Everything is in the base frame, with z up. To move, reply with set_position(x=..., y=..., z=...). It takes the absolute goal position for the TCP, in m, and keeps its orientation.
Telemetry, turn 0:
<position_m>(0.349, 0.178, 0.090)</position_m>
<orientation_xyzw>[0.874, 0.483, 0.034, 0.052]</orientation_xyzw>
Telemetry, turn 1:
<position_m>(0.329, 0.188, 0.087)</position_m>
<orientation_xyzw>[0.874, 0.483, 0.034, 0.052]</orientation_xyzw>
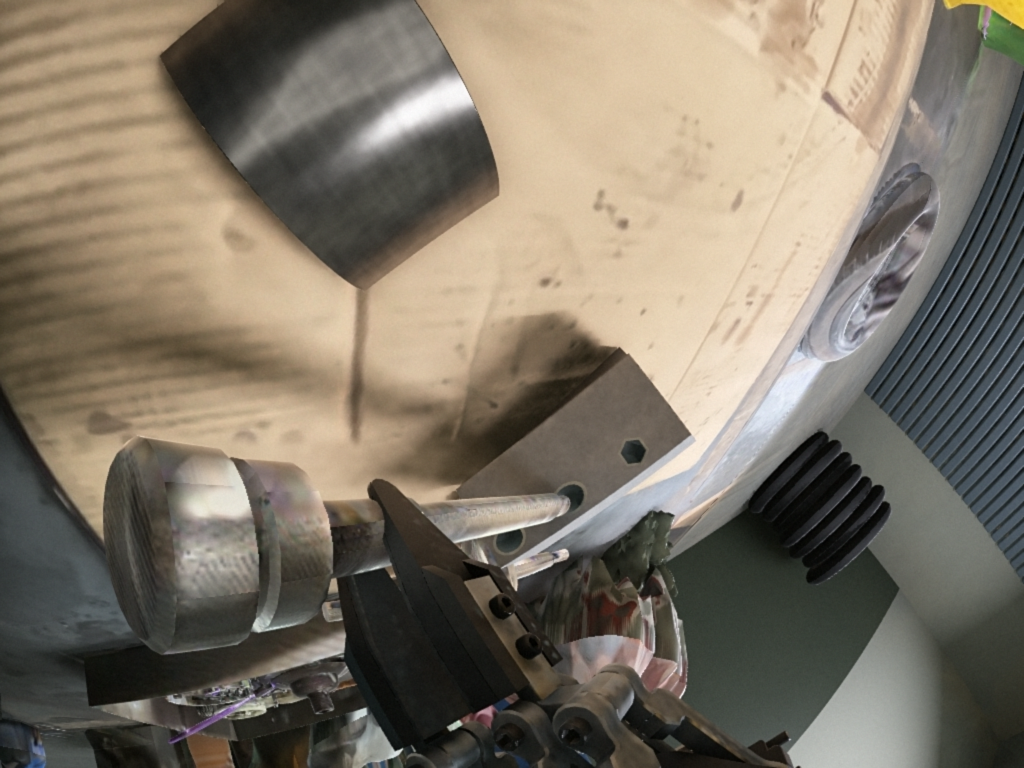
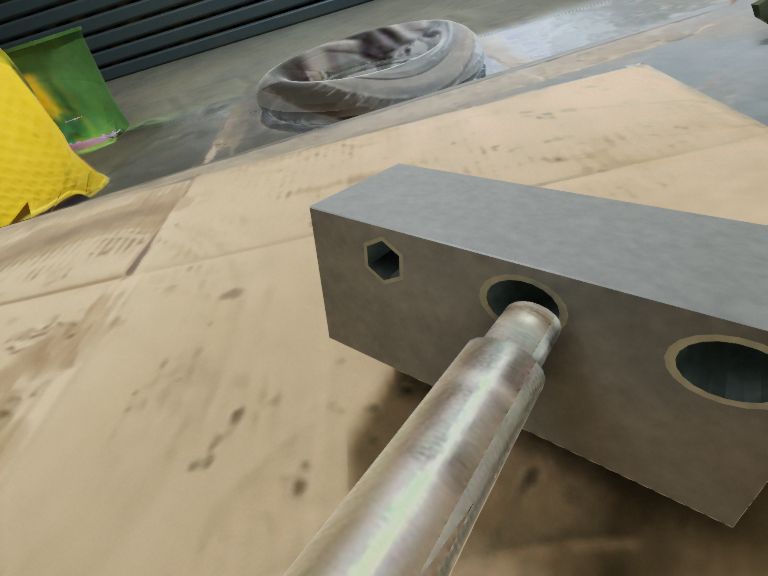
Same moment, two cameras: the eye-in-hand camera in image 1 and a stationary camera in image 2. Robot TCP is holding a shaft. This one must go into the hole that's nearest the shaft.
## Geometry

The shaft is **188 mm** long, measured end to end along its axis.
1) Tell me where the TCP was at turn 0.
(0.349, 0.178, 0.090)
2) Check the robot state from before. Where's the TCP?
(0.329, 0.188, 0.087)
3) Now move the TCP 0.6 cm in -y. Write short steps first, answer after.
Now at (0.329, 0.188, 0.087)
Move by (0.000, -0.006, 0.000)
x: 0.329 + 0.000 = 0.329
y: 0.188 - 0.006 = 0.182
z: 0.087 + 0.000 = 0.087
Answer: set_position(x=0.329, y=0.182, z=0.087)
